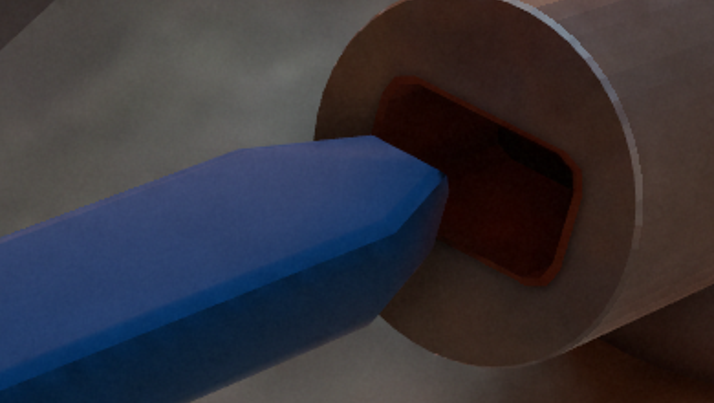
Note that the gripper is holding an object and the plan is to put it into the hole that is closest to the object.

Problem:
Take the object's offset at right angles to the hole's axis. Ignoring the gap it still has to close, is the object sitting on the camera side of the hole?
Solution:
No
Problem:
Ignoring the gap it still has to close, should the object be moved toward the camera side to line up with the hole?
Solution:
Yes
